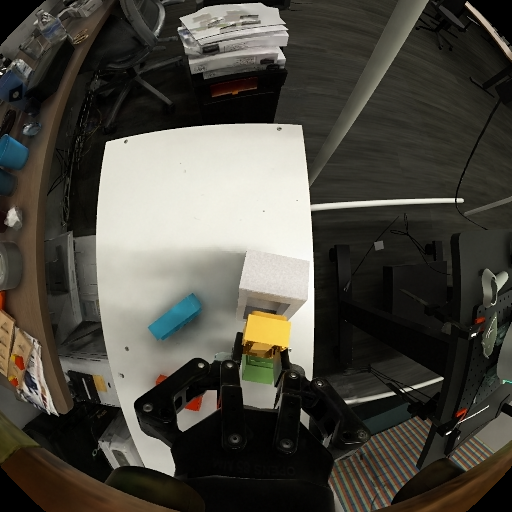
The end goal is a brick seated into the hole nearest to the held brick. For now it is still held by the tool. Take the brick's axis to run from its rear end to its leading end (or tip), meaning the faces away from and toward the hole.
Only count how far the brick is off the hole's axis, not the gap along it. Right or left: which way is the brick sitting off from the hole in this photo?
right

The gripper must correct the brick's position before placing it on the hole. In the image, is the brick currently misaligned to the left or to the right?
To the right

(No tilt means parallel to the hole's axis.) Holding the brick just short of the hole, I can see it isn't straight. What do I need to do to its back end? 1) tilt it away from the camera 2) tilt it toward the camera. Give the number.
1

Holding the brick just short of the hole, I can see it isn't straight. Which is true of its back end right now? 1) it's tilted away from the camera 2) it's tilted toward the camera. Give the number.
2

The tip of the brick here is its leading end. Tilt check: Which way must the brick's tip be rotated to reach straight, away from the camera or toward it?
The tip must be rotated 3.2° toward the camera.
